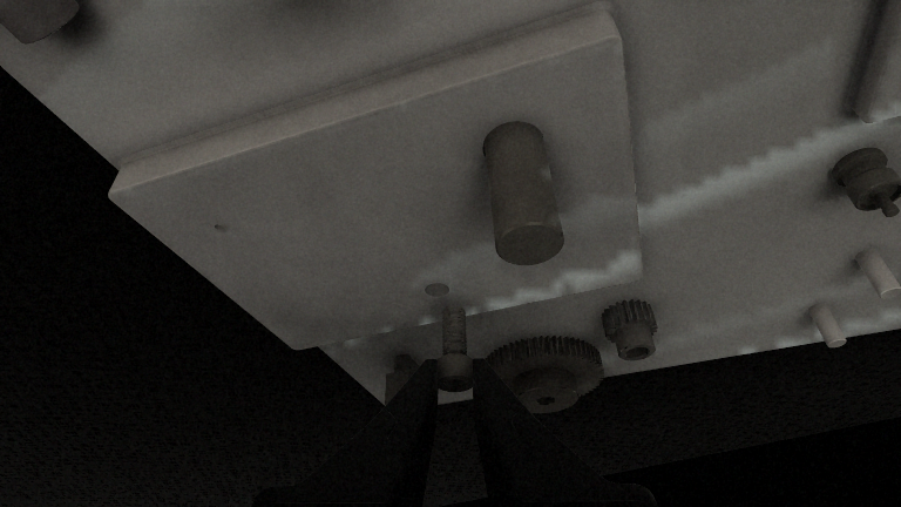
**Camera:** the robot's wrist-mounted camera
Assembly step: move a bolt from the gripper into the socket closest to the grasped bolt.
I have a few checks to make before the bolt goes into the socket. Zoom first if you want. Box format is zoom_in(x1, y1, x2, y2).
zoom_in(360, 220, 540, 400)
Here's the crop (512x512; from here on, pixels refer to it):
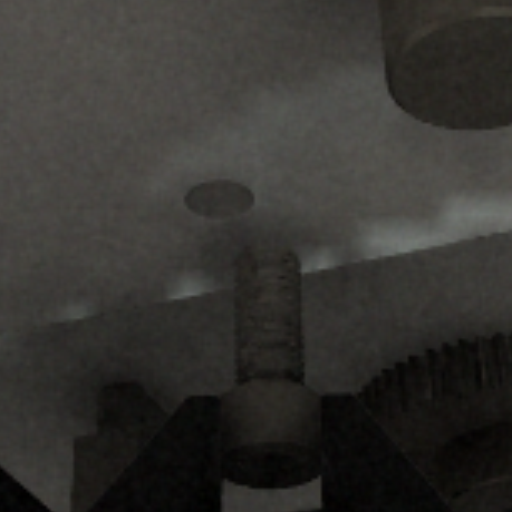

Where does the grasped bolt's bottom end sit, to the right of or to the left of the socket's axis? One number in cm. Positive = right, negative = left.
0.6

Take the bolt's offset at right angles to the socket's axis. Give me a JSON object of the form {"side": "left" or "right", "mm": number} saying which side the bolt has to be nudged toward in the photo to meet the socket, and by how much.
{"side": "left", "mm": 6}
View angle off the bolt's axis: 57°
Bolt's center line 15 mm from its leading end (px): (269, 365)

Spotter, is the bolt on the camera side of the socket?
Yes

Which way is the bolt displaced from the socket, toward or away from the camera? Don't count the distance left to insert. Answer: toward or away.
toward
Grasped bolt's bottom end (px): (267, 260)
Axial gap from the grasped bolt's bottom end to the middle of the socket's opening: 1.1 cm
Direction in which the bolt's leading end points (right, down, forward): [-0.01, -0.77, 0.63]
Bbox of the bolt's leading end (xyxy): [235, 243, 300, 278]
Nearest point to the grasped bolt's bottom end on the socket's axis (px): (221, 274)

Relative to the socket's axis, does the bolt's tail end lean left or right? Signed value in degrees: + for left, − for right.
1

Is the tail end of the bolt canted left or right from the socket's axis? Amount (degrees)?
1° left
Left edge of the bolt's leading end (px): (234, 261)
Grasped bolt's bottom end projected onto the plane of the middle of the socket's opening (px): (264, 187)
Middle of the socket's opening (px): (219, 200)
